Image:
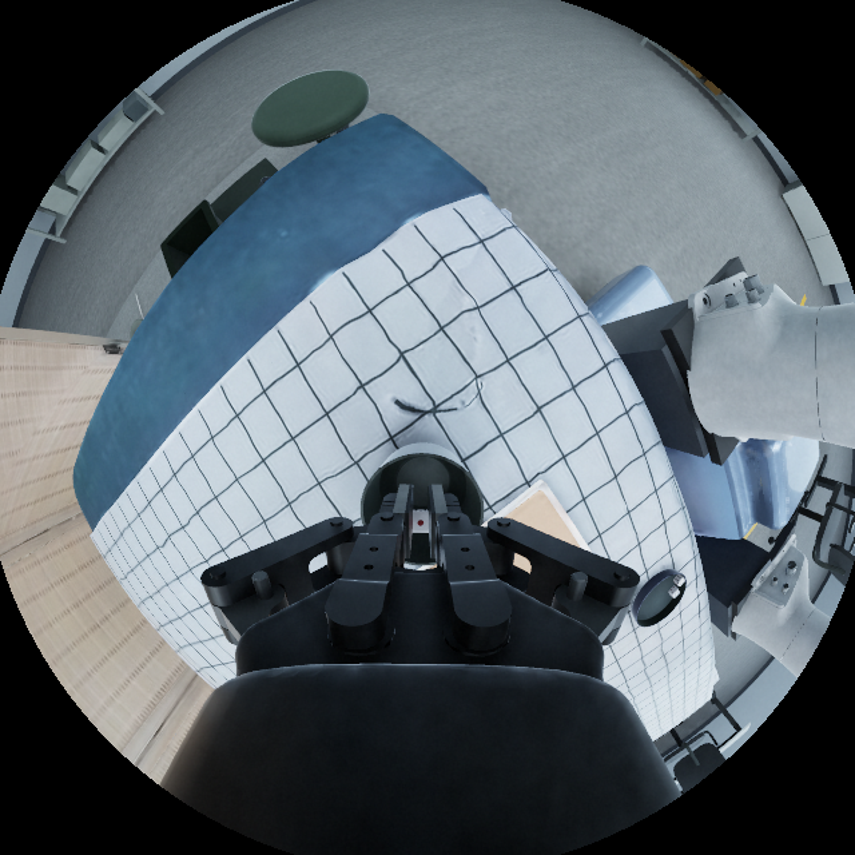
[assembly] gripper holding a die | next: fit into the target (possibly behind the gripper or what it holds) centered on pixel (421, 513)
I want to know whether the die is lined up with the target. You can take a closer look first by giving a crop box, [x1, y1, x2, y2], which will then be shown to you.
[330, 430, 530, 630]
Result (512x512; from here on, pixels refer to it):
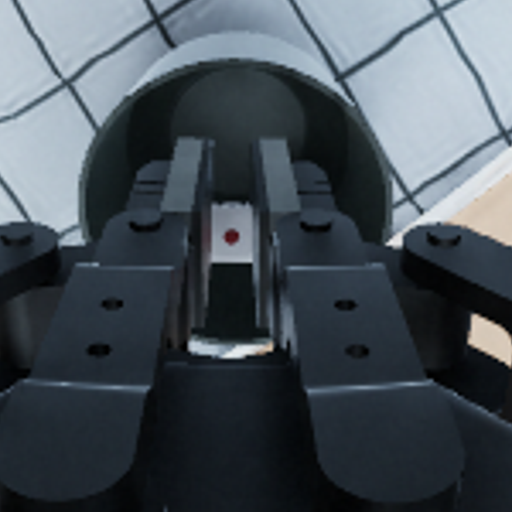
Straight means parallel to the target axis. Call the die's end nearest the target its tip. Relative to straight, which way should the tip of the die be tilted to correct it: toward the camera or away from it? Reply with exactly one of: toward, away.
toward
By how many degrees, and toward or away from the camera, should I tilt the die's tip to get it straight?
15.2 degrees, toward the camera.
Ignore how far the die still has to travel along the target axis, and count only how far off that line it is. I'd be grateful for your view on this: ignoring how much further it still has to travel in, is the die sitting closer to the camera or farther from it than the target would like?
closer
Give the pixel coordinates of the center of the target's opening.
(235, 213)
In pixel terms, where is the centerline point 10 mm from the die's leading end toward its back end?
(231, 235)
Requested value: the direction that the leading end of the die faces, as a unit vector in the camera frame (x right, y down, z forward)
[-0.01, 0.13, 0.99]
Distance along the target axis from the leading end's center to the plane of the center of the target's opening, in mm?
17.6 mm
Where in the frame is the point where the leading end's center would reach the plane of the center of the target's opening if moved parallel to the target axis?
(233, 196)
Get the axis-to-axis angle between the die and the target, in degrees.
15.2 degrees
